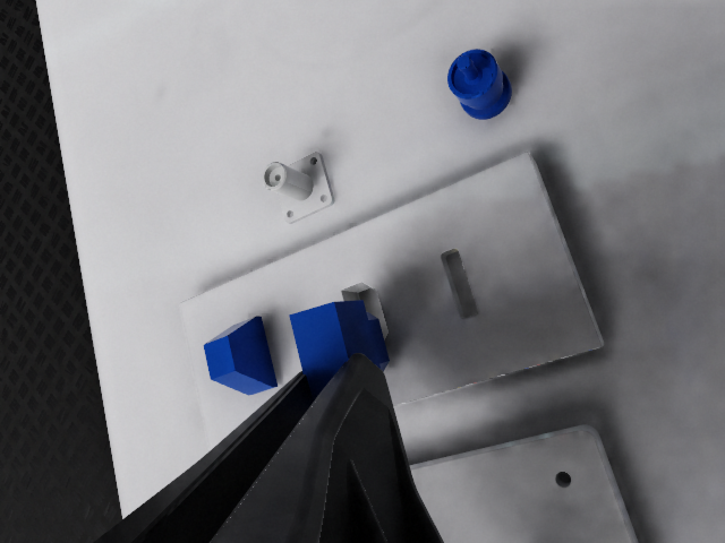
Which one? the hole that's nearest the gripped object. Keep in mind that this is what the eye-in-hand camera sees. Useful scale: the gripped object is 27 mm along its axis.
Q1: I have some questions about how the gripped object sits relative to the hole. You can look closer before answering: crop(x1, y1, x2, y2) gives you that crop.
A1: crop(300, 260, 480, 440)
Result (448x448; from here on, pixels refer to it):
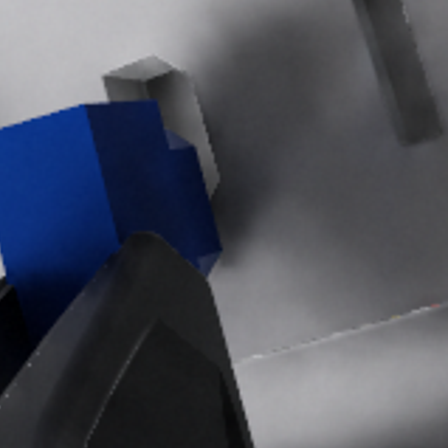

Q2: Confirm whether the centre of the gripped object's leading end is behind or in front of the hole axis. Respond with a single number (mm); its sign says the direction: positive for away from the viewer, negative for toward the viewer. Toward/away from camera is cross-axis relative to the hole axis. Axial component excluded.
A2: -2

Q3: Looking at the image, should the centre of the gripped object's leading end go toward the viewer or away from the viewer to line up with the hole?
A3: away

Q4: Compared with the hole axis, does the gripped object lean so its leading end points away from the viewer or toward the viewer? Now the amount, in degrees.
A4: 3° away

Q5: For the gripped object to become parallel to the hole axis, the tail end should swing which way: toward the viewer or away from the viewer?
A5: away

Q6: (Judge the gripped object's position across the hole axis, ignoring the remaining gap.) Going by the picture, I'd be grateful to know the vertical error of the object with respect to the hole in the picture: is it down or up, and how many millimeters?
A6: Down, 7 mm

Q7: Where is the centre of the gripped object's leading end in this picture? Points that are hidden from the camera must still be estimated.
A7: (172, 207)

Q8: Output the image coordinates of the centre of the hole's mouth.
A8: (163, 141)

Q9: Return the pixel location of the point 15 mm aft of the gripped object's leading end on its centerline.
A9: (112, 221)

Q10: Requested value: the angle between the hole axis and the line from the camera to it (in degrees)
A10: 26

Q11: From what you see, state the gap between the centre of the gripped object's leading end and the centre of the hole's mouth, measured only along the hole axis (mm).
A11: 2

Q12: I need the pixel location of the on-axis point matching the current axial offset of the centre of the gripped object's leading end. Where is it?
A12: (153, 140)

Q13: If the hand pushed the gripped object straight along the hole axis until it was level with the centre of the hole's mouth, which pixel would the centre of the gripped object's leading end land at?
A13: (182, 206)
